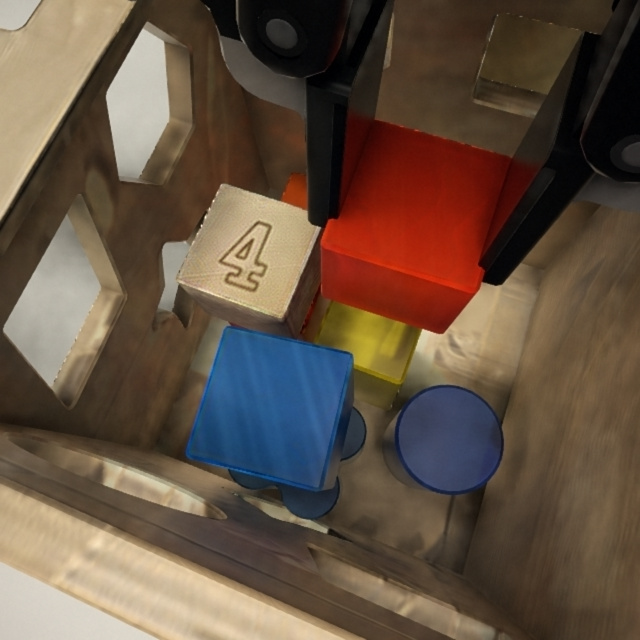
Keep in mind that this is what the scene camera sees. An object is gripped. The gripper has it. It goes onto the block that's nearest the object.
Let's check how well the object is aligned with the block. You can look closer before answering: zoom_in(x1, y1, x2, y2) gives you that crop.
zoom_in(250, 120, 520, 390)
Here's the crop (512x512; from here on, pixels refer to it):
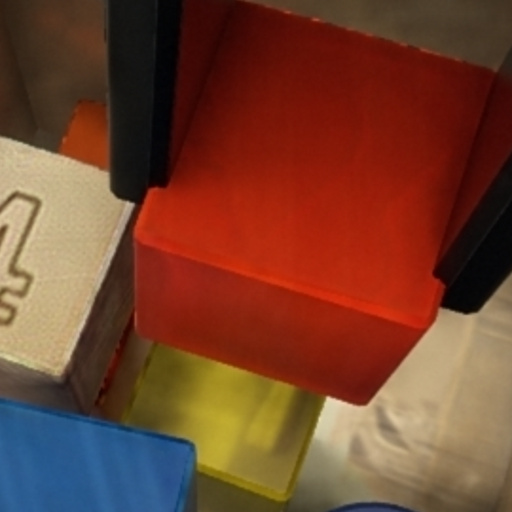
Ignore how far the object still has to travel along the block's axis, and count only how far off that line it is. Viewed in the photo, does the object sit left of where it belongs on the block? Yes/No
No
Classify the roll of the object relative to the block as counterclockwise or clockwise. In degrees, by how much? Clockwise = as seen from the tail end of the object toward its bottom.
Counterclockwise, 3°
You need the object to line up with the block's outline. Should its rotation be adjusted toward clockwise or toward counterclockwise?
It should be adjusted toward clockwise.
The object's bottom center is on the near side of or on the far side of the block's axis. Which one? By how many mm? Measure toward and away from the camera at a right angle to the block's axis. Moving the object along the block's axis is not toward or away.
Far side, 5.1 mm
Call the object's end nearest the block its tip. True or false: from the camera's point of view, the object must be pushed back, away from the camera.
False
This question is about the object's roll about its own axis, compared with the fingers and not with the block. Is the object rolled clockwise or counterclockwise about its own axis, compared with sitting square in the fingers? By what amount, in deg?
Counterclockwise, 1°
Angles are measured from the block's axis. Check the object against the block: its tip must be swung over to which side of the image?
Right
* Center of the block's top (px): [231, 385]
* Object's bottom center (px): [282, 266]
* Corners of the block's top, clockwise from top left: [178, 275], [350, 334], [289, 504], [111, 437]
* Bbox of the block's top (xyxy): [111, 275, 350, 504]
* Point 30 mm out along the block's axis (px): [239, 314]
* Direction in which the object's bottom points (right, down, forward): [0.01, 0.30, 0.96]
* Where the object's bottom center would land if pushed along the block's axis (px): [264, 358]
